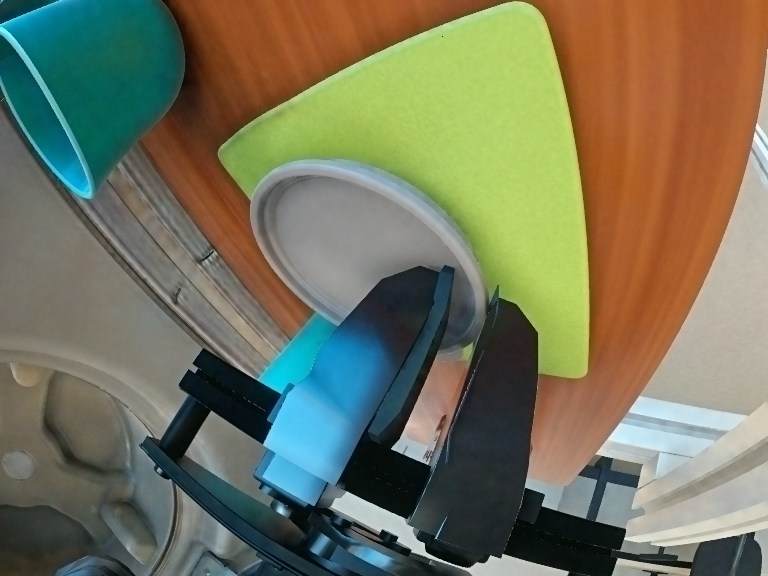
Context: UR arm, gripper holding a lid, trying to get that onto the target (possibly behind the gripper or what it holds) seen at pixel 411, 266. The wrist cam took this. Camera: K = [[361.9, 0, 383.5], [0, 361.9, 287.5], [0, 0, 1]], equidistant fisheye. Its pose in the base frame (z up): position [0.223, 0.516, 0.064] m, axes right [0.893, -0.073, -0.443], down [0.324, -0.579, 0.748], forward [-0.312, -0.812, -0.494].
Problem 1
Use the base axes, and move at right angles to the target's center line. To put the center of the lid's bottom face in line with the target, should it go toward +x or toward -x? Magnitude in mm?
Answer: +x, 7.8 mm
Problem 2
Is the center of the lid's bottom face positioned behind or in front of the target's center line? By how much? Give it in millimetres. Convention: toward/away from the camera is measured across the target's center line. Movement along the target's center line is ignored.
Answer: in front, 5.7 mm
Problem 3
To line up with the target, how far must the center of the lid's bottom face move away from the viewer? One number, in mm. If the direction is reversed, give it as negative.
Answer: 5.7
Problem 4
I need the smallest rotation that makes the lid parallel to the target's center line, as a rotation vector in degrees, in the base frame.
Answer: [1, 0, 0]
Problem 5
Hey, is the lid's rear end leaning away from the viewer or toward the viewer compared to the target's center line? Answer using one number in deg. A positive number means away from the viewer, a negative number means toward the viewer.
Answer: -1
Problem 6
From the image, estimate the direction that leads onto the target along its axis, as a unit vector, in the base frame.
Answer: [0.00, 0.00, -1.00]
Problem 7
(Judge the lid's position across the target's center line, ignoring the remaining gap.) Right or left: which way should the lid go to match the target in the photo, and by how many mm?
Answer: Right, 10.7 mm
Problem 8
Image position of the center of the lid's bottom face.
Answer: (368, 260)
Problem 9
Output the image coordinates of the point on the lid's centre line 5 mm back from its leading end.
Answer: (359, 274)
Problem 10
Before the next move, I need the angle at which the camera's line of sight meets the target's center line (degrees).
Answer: 55°
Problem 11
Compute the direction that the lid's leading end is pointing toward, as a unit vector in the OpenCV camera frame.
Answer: [0.44, -0.74, 0.51]
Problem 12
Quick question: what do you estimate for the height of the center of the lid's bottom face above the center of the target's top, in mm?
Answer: 9.1 mm
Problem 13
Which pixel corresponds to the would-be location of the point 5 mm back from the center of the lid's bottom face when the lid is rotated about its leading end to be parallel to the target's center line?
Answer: (359, 274)
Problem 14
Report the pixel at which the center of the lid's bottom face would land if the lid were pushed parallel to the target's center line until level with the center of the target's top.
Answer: (384, 236)
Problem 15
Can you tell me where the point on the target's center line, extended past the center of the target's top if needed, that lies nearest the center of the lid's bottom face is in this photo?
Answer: (397, 291)
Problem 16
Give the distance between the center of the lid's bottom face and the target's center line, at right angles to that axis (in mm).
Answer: 12.1 mm
